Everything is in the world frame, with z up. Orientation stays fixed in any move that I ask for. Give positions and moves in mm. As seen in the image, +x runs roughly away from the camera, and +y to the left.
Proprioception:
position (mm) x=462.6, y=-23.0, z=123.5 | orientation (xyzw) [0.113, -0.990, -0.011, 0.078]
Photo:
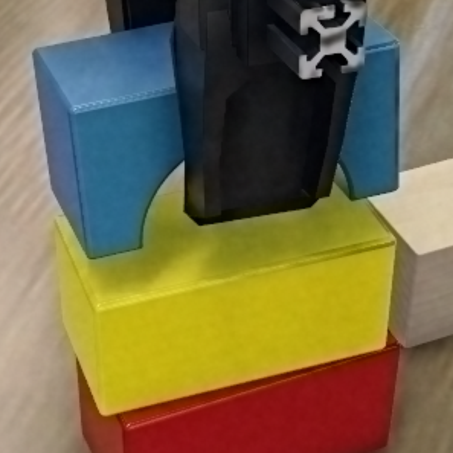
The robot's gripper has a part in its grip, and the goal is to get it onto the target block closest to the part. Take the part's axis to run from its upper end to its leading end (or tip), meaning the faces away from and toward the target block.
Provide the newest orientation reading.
[0.113, -0.990, -0.011, 0.078]
